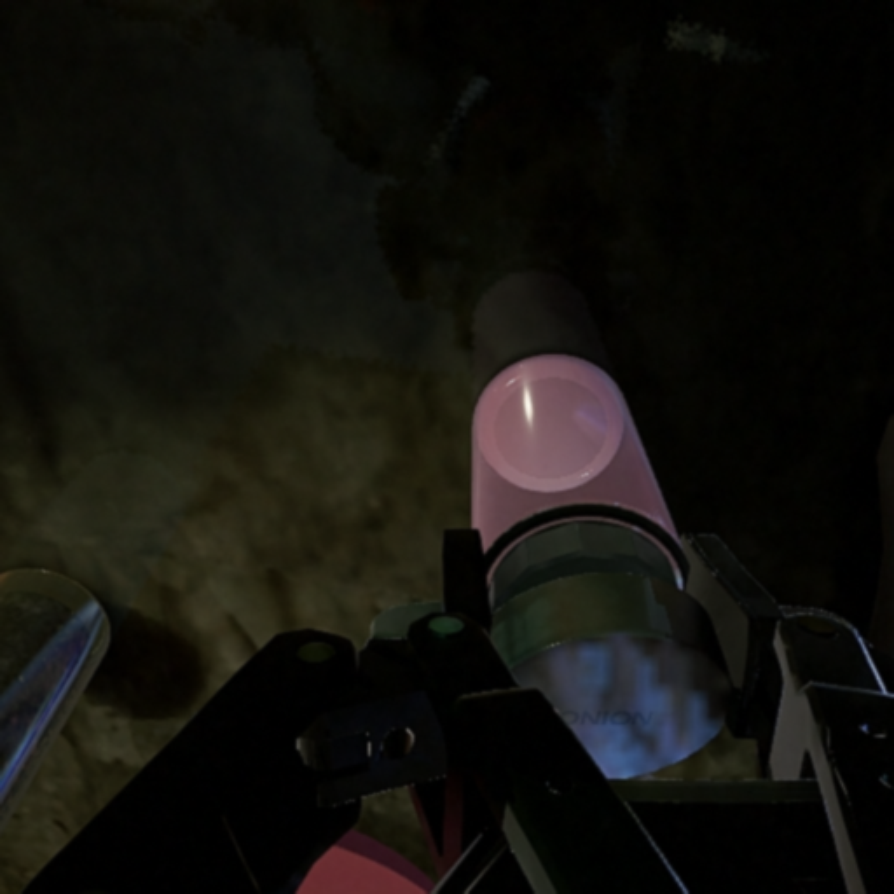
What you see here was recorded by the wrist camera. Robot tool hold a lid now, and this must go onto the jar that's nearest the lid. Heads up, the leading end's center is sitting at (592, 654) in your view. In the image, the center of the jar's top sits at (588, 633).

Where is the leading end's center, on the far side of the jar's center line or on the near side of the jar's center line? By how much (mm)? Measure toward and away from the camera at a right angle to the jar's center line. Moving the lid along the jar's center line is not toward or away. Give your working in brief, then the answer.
Leading end at (592, 654), jar at (588, 633)
Gap along the axis ≈ 5.5 mm
Pushed straight on, it lands at (588, 633)
Its miss has a component of 0.6 px to the far side
Scale that way ≈ 4.22 px/mm
Offset = 0.6 / 4.22 = 0.1 mm
Final answer: far side, 0.1 mm

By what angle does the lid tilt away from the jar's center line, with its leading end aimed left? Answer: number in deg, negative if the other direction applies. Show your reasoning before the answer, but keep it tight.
Leading end at (592, 654)
10 mm back along its center line: (601, 702)
If it were straight, that would be at (599, 694)
The difference has a component of 0.2 px right
At about 5.96 px/mm, that's 0.2 / 5.96 = 0.0 mm
Its back end leans asin(0.0 / 10) = 0° that way
Final answer: 0

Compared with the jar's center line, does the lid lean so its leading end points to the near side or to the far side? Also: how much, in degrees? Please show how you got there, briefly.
If it were straight, the lid would be seen about 42° from end-on
It's seen about 54° from end-on
Its back end leans 54 - 42 = 12° to the far side, so its leading end points to the near side
Final answer: near side, 12 degrees

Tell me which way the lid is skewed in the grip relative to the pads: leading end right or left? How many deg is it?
0 degrees
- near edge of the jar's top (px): (572, 551)
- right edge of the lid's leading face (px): (714, 635)
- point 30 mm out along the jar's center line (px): (612, 762)
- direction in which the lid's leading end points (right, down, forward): [-0.02, -0.63, 0.78]
